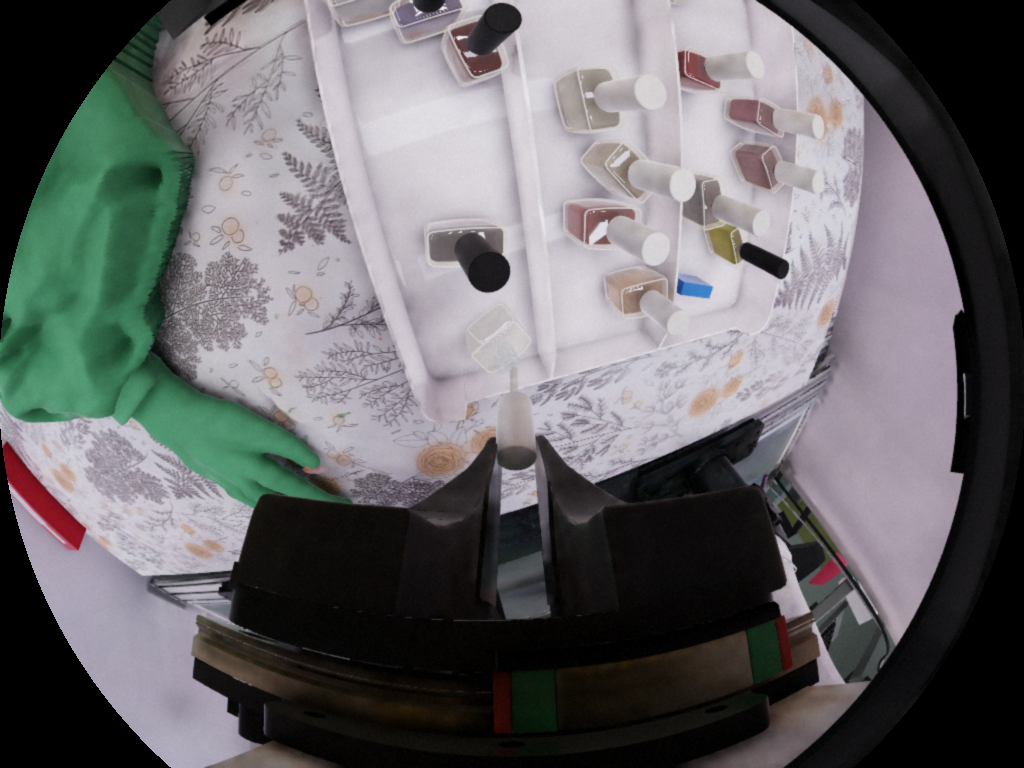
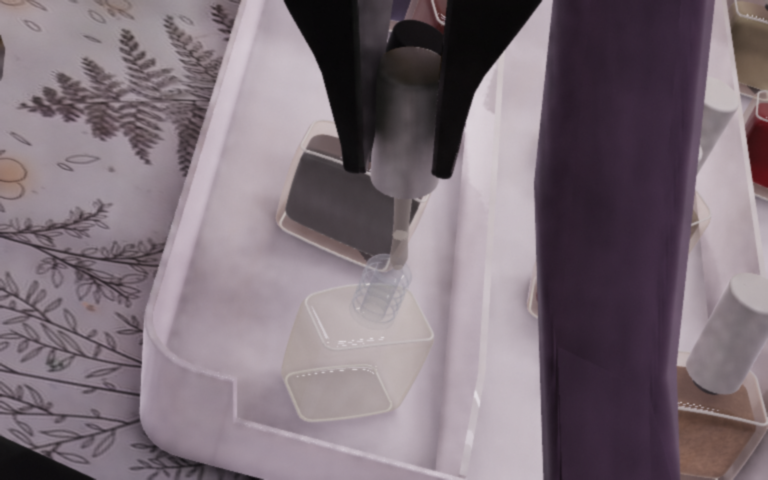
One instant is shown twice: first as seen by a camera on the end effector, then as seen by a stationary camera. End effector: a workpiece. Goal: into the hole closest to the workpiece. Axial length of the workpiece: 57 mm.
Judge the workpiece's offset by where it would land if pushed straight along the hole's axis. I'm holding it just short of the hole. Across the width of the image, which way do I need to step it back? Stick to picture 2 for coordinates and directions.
To the left.
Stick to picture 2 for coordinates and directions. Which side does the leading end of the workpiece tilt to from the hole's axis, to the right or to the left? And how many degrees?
14 deg right
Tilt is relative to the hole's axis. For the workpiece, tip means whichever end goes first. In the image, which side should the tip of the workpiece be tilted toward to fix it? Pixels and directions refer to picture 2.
Left
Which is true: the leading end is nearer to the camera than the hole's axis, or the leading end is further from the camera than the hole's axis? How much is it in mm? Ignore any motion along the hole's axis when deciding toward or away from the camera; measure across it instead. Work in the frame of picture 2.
0 mm
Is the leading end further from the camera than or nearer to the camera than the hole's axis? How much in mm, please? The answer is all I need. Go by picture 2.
0 mm
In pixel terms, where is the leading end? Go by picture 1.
[513, 367]
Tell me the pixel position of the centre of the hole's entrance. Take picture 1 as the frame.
[509, 365]
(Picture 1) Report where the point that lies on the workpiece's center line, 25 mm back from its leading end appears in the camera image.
[514, 401]
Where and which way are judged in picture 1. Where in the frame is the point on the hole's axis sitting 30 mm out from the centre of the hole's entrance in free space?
[526, 404]
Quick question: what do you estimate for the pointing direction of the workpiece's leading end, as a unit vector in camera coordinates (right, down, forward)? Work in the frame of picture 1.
[-0.01, -0.63, 0.77]
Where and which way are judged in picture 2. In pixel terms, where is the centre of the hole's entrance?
[390, 269]
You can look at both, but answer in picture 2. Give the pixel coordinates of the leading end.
[398, 267]
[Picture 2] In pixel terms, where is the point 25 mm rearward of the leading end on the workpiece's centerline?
[404, 184]
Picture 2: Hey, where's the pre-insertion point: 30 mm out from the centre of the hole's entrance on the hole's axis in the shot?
[428, 176]
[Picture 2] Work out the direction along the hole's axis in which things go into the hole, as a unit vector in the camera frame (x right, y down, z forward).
[-0.28, 0.70, 0.65]
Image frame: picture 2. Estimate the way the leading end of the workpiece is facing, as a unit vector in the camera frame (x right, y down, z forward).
[-0.05, 0.75, 0.66]
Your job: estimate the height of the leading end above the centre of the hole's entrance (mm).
2
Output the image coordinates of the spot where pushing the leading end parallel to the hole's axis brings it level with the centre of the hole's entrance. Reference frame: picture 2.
[396, 272]
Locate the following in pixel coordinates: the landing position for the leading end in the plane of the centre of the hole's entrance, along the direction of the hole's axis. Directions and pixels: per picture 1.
[512, 365]
